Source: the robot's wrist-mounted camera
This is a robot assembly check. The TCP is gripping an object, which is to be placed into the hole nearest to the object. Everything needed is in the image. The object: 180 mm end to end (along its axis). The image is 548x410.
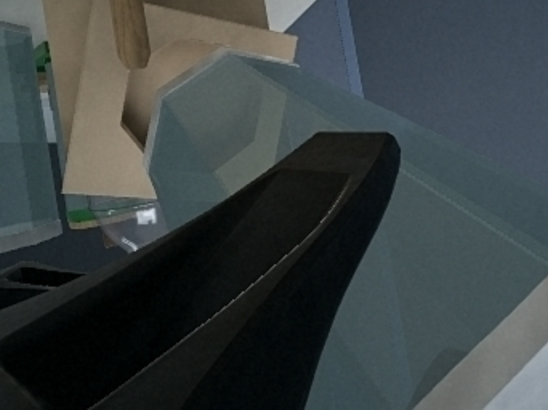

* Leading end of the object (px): (237, 136)
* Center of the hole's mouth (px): (195, 106)
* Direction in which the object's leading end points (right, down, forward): [-0.45, -0.25, 0.86]
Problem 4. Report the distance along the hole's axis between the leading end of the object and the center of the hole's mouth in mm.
Can't tell exactly from nearly end-on: probably 58 to 90 mm. A look from the side would settle it.
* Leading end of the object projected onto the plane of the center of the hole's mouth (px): (204, 111)
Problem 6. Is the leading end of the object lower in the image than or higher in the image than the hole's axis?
Lower
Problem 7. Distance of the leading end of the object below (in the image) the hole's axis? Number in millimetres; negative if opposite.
3.2
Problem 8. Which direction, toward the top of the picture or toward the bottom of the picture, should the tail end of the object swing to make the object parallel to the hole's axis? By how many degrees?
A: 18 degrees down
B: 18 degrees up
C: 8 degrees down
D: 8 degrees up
D
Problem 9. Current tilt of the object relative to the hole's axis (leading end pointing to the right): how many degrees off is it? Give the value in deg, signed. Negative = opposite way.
-2
